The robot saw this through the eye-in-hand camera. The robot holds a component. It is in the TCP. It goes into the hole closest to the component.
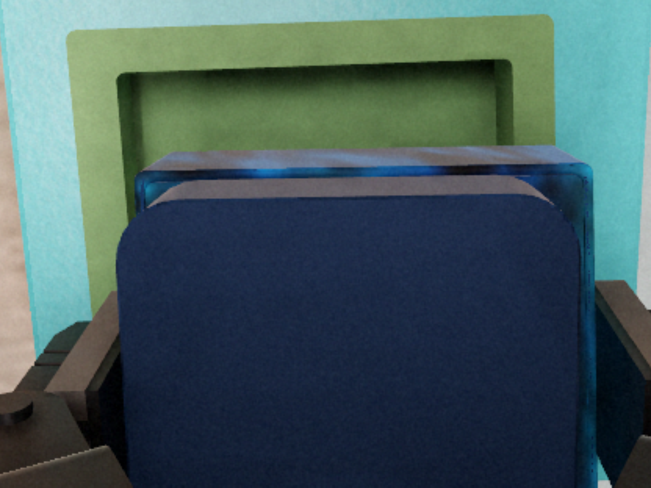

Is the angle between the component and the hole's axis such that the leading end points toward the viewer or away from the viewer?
Away
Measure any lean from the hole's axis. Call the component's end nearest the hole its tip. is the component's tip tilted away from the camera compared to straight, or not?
yes
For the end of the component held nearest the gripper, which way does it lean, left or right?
left
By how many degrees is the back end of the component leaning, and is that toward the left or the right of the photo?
3°, toward the left.
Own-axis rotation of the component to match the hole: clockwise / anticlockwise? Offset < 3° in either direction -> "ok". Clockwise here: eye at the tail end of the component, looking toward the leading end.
ok
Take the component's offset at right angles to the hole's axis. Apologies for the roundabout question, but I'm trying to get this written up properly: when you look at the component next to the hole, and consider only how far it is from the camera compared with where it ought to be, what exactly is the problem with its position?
It's too far from the camera
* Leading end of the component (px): [371, 335]
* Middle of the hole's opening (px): [330, 253]
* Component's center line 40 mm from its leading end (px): [376, 432]
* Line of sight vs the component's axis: 18°
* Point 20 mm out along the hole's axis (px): [336, 292]
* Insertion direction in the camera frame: [-0.07, -0.24, 0.97]
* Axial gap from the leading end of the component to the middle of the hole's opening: 14 mm
